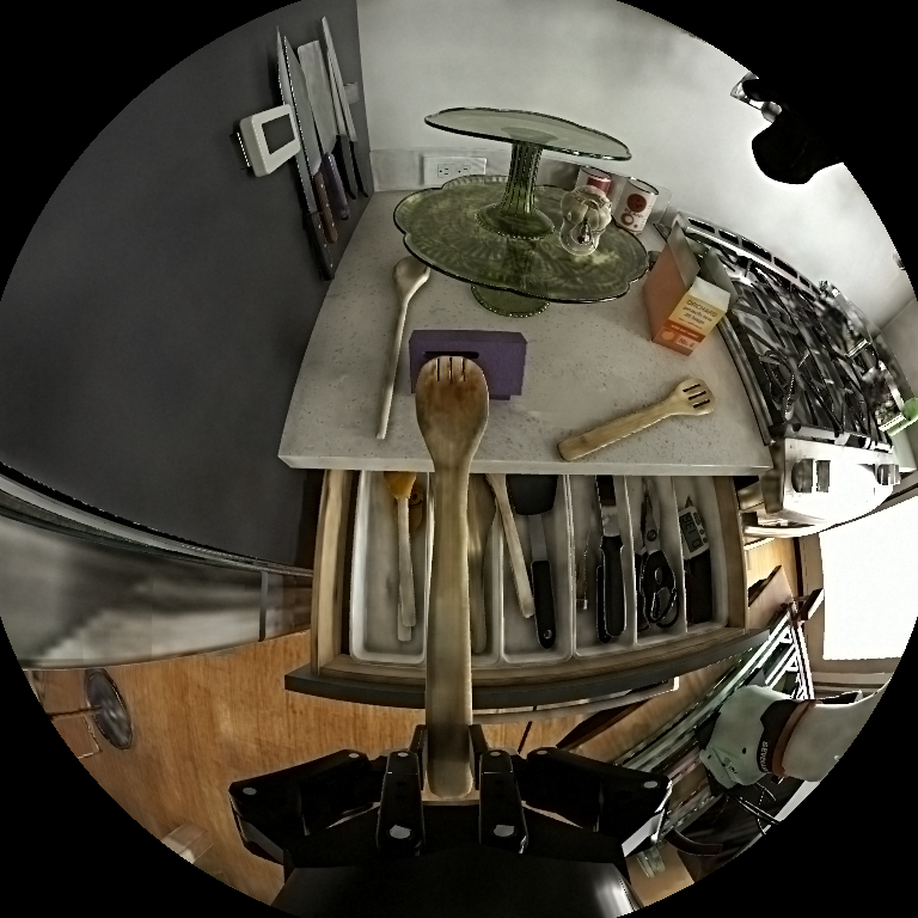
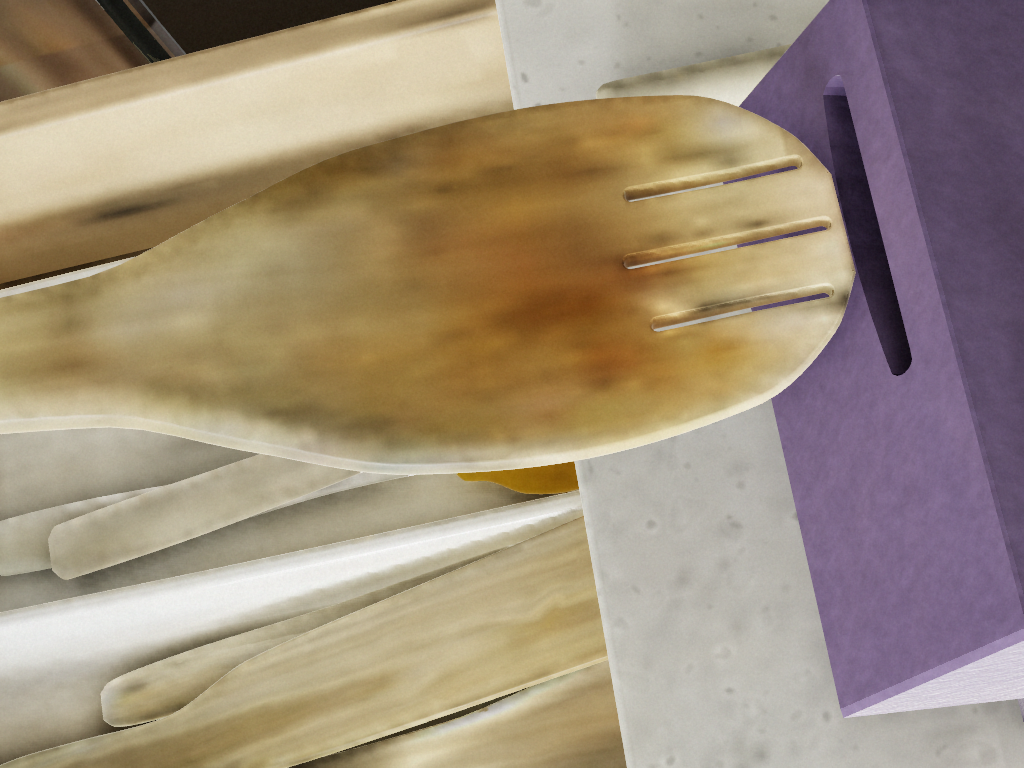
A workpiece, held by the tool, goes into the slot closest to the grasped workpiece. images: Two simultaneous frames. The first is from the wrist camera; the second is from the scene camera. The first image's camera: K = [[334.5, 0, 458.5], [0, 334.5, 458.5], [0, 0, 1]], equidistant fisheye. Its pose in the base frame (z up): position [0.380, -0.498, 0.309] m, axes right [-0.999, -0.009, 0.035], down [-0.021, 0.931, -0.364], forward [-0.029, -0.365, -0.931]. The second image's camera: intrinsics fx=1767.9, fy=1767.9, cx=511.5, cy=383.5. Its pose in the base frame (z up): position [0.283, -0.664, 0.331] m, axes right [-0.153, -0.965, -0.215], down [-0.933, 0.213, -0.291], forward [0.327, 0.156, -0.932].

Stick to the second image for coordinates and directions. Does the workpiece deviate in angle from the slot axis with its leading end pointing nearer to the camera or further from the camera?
nearer
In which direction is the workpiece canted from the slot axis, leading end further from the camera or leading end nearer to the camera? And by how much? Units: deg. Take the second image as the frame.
nearer, 19.4 degrees
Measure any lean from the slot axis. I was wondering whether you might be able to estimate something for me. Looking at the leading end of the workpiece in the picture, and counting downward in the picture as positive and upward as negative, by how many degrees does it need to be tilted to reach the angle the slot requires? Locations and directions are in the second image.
+9.8°
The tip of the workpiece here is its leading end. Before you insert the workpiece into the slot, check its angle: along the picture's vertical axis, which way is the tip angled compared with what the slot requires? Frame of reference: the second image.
Up
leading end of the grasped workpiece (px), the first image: [450, 356]
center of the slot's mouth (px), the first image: [450, 355]
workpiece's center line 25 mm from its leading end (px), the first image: [450, 377]
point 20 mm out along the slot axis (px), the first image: [450, 364]
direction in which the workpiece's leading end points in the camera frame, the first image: [-0.01, -0.85, 0.52]
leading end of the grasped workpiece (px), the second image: [843, 224]
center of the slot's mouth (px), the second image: [862, 225]
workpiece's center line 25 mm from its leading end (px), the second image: [672, 253]
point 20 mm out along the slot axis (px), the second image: [739, 224]
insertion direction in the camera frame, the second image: [0.93, -0.03, 0.36]
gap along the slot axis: 3.2 mm
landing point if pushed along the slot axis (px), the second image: [862, 224]
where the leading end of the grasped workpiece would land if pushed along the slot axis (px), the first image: [450, 355]
